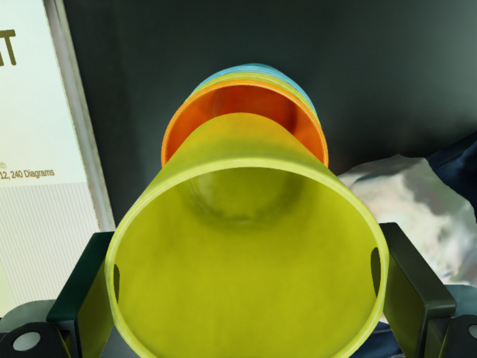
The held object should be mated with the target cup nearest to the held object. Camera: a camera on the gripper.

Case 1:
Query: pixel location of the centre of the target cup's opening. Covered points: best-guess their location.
(243, 164)
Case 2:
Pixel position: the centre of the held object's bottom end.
(239, 171)
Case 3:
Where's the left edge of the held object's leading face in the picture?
(182, 162)
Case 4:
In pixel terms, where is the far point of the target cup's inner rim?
(230, 232)
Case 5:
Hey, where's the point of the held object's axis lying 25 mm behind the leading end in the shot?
(241, 196)
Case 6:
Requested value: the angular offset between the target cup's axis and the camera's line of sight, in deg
22
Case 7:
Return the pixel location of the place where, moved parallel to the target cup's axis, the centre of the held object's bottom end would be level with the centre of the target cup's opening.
(241, 165)
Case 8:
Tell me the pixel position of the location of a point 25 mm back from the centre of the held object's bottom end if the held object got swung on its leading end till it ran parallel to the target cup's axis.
(235, 195)
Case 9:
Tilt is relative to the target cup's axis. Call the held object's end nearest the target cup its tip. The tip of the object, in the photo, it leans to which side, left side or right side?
left
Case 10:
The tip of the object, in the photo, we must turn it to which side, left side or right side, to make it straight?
right
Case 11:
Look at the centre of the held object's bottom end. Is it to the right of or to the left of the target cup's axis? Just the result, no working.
Left
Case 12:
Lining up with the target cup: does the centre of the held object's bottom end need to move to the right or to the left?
Right
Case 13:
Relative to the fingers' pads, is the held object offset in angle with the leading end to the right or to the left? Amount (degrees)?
0°
